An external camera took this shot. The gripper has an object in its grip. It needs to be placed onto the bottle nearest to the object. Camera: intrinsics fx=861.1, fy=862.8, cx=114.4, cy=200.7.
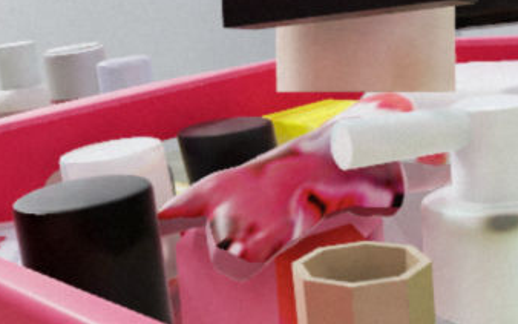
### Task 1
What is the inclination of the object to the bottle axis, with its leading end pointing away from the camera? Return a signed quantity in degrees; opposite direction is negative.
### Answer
-9
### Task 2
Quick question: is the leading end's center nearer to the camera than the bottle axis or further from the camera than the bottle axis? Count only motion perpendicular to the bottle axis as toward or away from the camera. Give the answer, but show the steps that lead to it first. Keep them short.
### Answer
Leading end at [363, 91], bottle at [358, 262]
Gap along the axis ≈ 25.6 mm
Pushed straight on, it lands at [377, 267]
Its miss has a component of 6.2 px nearer to the camera
Scale that way ≈ 2.29 px/mm
Offset = 6.2 / 2.29 = 2.7 mm
Answer: nearer
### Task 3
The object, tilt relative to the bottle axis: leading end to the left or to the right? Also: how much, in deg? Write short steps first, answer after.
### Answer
Leading end at [363, 91]
10 mm back along its center line: [366, 17]
If it were straight, that would be at [357, 18]
The difference has a component of 8.6 px to the right
At about 7.71 px/mm, that's 8.6 / 7.71 = 1.1 mm
Its top leans asin(1.1 / 10) = 6° that way, so its leading end points to the left
Answer: 6° left
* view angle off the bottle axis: 71°
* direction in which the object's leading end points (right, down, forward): [0.00, 0.99, 0.12]
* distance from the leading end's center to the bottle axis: 3.8 mm
